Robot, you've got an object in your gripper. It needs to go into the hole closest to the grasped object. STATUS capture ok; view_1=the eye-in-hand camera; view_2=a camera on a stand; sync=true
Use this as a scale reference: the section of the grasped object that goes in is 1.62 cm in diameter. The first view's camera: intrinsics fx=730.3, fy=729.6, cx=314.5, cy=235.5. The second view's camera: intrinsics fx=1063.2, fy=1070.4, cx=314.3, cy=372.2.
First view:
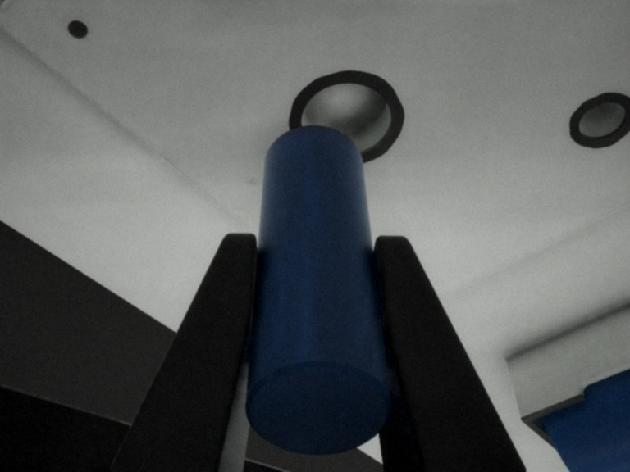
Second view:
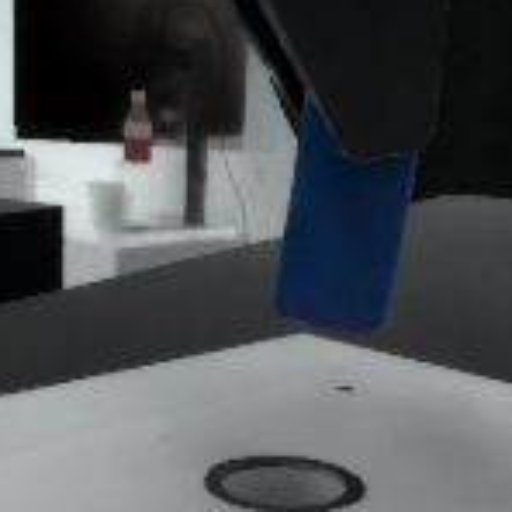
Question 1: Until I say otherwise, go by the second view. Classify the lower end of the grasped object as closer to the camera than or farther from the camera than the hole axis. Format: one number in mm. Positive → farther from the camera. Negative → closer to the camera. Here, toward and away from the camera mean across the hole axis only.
7.9
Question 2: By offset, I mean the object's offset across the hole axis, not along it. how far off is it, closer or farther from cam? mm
farther, 7.9 mm
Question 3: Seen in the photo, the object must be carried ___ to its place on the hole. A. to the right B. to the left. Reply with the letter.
B
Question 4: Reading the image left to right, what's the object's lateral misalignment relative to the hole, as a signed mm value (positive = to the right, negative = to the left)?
+4.7 mm
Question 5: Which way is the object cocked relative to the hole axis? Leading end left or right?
left
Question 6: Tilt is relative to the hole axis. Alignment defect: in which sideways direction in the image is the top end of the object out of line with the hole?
Right
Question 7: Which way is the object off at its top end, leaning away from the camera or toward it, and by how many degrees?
Away from the camera, 2°
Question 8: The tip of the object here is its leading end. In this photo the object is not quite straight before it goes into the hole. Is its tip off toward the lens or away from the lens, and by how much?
Toward the lens, 2°
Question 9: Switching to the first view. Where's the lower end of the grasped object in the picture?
(313, 166)
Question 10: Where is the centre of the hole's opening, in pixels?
(346, 121)
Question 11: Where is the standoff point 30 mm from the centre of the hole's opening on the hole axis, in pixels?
(356, 230)
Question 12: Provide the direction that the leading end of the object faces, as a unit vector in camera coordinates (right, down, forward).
[-0.01, -0.62, 0.79]
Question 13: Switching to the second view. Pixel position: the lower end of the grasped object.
(329, 319)
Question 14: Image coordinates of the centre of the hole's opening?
(283, 482)
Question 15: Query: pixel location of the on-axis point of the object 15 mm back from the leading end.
(348, 211)
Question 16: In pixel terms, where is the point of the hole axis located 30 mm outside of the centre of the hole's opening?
(297, 263)
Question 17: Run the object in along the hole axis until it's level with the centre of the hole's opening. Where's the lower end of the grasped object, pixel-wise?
(318, 465)
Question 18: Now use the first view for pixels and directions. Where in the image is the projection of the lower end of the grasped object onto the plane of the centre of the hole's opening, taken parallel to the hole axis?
(311, 94)
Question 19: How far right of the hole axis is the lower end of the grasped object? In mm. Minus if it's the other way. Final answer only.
-6.2
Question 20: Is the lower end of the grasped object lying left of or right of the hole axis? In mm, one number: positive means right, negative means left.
-6.2
